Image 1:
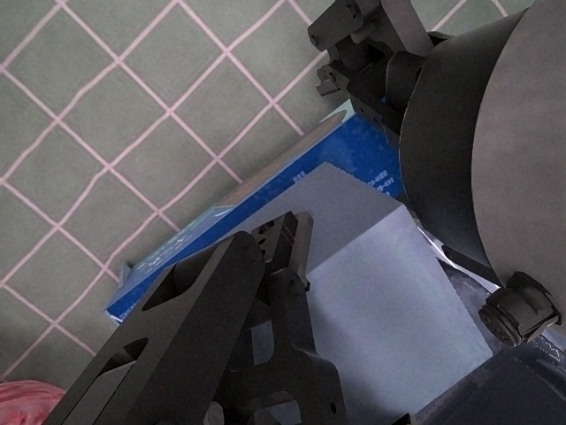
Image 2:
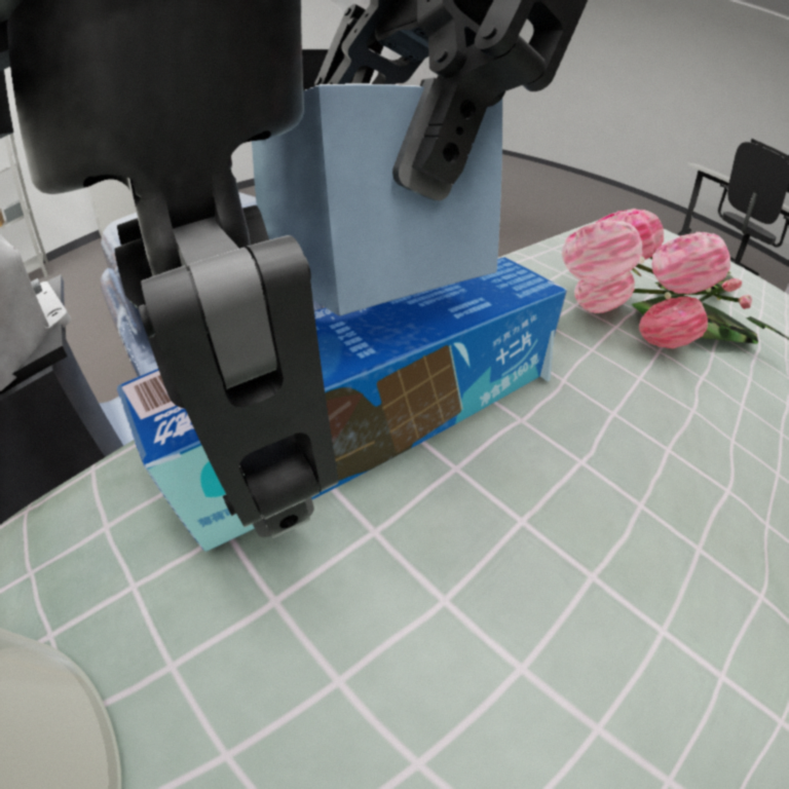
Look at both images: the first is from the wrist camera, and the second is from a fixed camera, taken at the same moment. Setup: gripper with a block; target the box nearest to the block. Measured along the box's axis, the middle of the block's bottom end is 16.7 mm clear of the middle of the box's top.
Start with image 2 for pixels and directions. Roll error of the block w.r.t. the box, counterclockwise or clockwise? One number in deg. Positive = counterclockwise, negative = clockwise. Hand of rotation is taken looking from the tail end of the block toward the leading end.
-1
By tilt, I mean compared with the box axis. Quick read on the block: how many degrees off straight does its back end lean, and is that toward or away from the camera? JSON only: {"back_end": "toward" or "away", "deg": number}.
{"back_end": "away", "deg": 6}
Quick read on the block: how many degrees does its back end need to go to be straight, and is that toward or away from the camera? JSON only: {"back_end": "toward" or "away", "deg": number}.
{"back_end": "toward", "deg": 6}
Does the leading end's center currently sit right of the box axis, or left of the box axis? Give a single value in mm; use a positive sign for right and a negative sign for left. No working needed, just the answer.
0
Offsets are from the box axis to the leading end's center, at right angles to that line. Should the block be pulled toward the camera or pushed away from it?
pulled
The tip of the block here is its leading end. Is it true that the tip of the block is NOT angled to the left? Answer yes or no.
yes
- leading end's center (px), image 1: (307, 261)
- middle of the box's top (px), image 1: (297, 216)
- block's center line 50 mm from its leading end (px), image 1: (344, 314)
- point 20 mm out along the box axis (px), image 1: (305, 225)
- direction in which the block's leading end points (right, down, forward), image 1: [-0.22, -0.29, 0.93]
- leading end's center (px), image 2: (372, 267)
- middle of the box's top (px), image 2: (373, 323)
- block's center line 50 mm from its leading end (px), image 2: (365, 150)
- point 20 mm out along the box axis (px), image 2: (373, 279)
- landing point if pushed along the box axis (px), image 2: (373, 301)
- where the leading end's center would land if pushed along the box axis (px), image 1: (299, 251)
